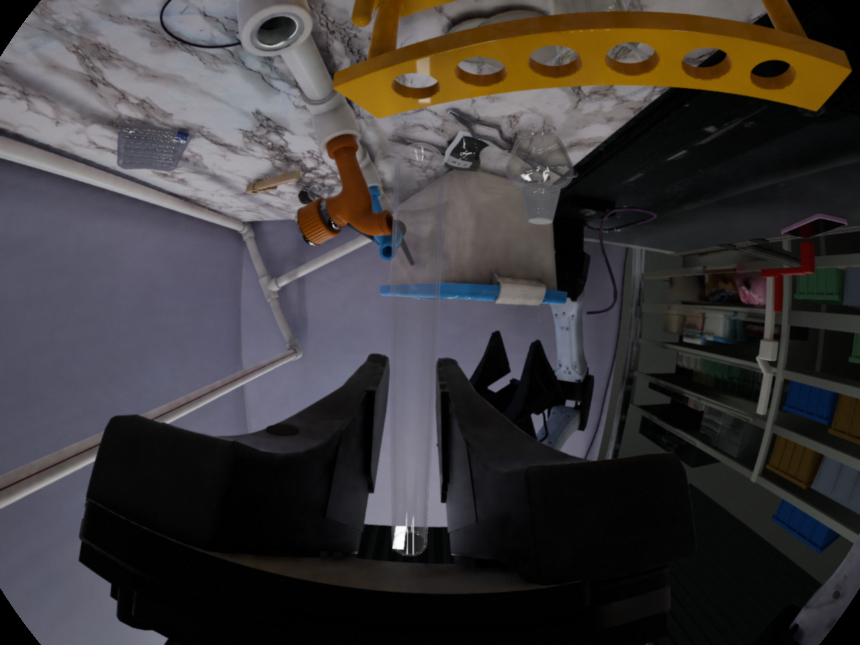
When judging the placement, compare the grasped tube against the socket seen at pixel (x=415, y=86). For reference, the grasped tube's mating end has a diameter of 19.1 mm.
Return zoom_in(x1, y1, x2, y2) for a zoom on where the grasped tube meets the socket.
zoom_in(220, 0, 570, 350)
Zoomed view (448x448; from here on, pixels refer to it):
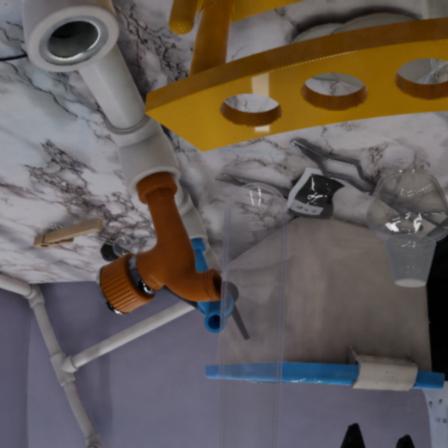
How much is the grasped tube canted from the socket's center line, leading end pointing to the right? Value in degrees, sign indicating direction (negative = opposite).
-0.7
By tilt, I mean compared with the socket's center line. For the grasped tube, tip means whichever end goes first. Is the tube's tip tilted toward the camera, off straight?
Yes.
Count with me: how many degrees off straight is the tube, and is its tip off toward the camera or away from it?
8.6 degrees, toward the camera.
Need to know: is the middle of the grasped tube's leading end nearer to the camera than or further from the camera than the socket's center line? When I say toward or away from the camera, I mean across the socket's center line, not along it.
nearer
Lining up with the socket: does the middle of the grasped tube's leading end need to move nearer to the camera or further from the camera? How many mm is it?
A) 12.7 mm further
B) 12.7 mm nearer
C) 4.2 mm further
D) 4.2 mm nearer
A
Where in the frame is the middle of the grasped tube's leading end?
[258, 184]
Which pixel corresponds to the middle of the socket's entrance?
[250, 111]
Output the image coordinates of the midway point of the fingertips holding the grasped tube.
[247, 446]
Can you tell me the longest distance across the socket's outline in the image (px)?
61 px
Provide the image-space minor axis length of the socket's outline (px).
32 px
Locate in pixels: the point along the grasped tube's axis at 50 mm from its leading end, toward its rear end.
[251, 341]
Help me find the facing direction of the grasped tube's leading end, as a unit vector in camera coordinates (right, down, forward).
[0.04, -0.97, -0.22]
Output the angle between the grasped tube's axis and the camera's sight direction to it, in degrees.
73.4 degrees
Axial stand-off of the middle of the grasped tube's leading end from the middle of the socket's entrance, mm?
37.0 mm
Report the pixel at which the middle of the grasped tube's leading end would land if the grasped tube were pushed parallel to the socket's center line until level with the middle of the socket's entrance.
[263, 92]
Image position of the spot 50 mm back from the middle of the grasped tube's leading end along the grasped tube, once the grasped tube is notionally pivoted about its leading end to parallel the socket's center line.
[249, 341]
